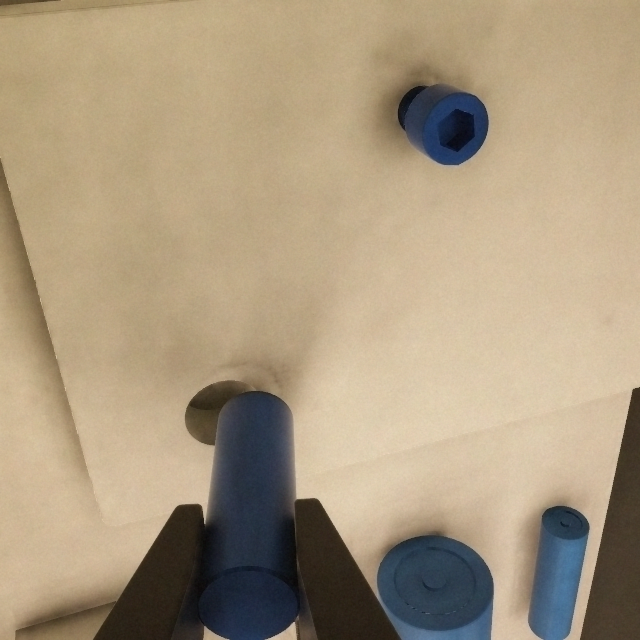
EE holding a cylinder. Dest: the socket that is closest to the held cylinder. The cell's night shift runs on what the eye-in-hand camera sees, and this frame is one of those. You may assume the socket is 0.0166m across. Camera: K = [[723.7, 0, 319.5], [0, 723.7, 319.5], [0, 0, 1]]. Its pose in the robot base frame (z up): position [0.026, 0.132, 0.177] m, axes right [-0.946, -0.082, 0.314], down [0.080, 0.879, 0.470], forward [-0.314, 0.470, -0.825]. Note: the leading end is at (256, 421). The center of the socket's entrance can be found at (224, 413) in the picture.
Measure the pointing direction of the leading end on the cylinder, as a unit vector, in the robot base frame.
[-0.26, 0.03, -0.96]
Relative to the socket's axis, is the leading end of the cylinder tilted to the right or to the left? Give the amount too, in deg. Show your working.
Leading end at (256, 421)
30 mm back along its center line: (251, 519)
If it were straight, that would be at (296, 520)
The difference has a component of 41.4 px to the left
At about 5.73 px/mm, that's 41.4 / 5.73 = 7.2 mm
Its tail end leans asin(7.2 / 30) = 14° that way, so its leading end points to the right
So: 14 deg right
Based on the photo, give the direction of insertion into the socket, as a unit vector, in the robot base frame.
[0.00, 0.00, -1.00]
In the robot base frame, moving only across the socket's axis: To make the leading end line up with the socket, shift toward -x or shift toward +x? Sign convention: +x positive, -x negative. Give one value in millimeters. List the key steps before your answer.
Move to the right ≈ -5.6 mm, along [-0.95, -0.32, 0.00]
Move further from the camera ≈ -1.6 mm, along [-0.32, 0.95, 0.00]
x: -5.6 × -0.95 + -1.6 × -0.32 = 5.8 mm
So: 5.8
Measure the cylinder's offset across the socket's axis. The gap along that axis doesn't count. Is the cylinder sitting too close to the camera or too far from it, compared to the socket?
Too far
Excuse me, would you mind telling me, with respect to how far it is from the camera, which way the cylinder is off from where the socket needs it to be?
Too far from the camera
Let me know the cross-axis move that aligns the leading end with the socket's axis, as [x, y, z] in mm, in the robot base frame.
[5.9, 0.2, 0.0]
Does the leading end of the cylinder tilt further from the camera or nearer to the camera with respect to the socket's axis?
Further
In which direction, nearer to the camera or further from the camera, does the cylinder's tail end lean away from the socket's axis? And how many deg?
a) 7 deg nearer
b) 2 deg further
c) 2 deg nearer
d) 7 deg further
a
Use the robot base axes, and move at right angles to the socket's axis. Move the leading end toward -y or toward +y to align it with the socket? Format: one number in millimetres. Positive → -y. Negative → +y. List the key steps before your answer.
Move to the right ≈ -5.6 mm, along [-0.95, -0.32, 0.00]
Move further from the camera ≈ -1.6 mm, along [-0.32, 0.95, 0.00]
y: -5.6 × -0.32 + -1.6 × 0.95 = 0.3 mm
So: -0.3
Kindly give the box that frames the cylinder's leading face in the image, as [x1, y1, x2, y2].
[218, 389, 293, 452]
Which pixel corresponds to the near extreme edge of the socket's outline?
(212, 384)
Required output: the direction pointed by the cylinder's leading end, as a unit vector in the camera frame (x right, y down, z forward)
[-0.05, -0.44, 0.89]
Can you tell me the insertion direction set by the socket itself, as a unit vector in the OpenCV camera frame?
[-0.31, -0.47, 0.82]
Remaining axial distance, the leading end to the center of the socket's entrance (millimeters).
4.3 mm
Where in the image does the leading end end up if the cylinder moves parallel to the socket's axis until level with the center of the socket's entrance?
(251, 409)
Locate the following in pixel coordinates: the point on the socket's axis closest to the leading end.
(228, 425)
